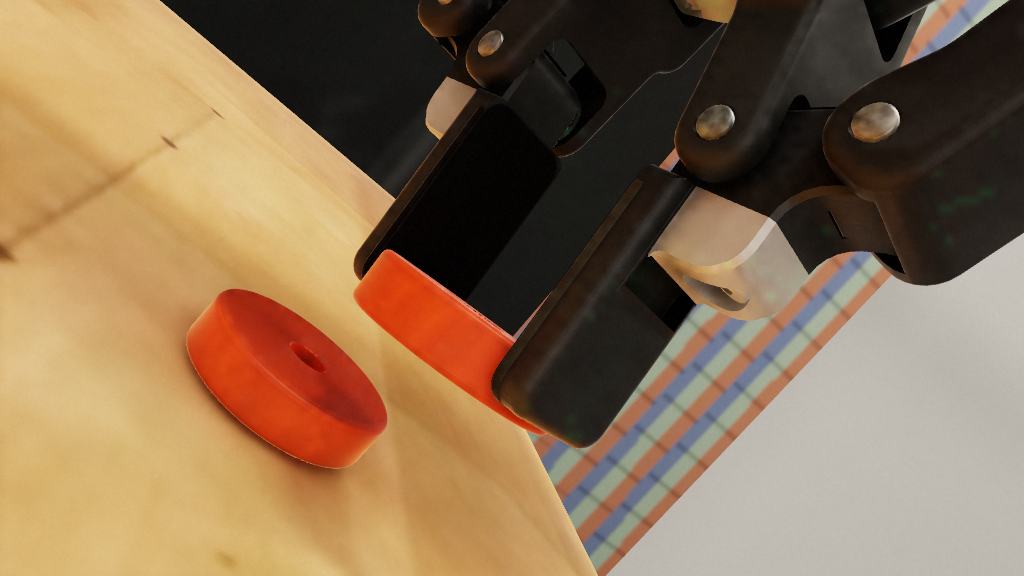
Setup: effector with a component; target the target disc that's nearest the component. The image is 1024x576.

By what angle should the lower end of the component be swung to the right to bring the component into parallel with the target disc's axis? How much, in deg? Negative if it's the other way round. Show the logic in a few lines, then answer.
Lower end at (448, 365)
10 mm back along its center line: (486, 313)
If it were straight, that would be at (491, 317)
The difference has a component of 6.0 px to the left
At about 6.44 px/mm, that's 6.0 / 6.44 = 0.9 mm
Its rear end leans asin(0.9 / 10) = 5° that way, so its lower end points to the right
=> -5

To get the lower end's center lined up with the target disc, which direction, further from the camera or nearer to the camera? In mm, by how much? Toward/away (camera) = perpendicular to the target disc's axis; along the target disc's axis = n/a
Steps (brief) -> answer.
Lower end at (448, 365), target disc at (308, 356)
Gap along the axis ≈ 18.7 mm
Pushed straight on, it lands at (369, 452)
Its miss has a component of 32.9 px nearer to the camera
Scale that way ≈ 1.99 px/mm
Offset = 32.9 / 1.99 = 16.5 mm
=> further, 16.5 mm

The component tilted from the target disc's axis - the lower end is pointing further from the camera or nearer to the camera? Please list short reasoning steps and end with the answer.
Lower end at (448, 365)
10 mm back along its center line: (486, 313)
If it were straight, that would be at (491, 317)
The difference has a component of 1.1 px further from the camera
At about 0.92 px/mm, that's 1.1 / 0.92 = 1.2 mm
Its rear end leans asin(1.2 / 10) = 7° that way, so its lower end points nearer to the camera
=> nearer
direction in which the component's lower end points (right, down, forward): [-0.59, 0.81, -0.03]
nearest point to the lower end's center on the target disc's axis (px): (378, 278)
